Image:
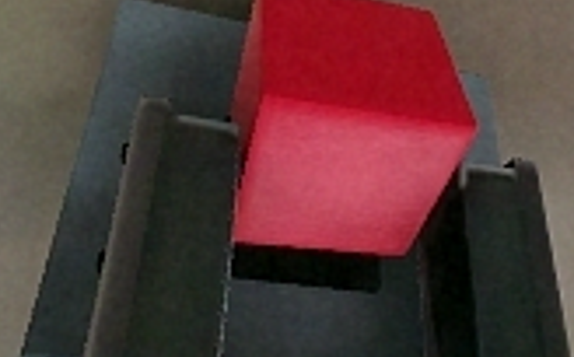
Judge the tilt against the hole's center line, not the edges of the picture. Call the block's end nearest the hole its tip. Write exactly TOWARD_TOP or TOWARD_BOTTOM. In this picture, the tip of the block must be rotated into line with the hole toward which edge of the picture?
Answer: TOWARD_TOP
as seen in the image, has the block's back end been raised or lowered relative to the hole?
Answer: it's been raised.
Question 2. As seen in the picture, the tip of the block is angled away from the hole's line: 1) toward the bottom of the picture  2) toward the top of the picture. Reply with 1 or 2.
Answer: 1
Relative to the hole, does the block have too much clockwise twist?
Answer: No.
